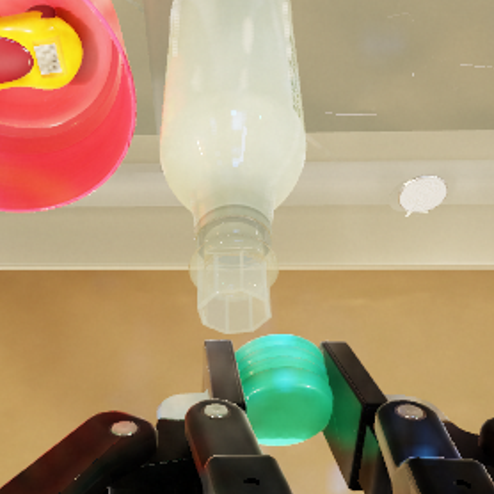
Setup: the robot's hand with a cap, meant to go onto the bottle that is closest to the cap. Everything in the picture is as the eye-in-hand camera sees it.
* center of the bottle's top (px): (234, 312)
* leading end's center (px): (274, 367)
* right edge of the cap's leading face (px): (324, 363)
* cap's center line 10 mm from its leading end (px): (279, 396)
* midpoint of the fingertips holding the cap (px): (273, 373)
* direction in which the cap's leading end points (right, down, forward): [-0.02, -0.71, 0.70]
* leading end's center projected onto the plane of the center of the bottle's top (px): (272, 321)
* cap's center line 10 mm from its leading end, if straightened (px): (276, 400)

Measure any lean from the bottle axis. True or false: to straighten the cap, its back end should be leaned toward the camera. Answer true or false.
false

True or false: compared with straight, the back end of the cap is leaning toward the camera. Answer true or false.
true

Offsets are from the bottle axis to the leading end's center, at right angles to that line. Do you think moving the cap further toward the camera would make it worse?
No

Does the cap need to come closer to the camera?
Yes.

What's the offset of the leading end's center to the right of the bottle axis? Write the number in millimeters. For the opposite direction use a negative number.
10

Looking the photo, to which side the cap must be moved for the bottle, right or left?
Left

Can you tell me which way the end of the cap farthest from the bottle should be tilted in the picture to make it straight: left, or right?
Left

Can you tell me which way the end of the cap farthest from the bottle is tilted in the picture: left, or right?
Right
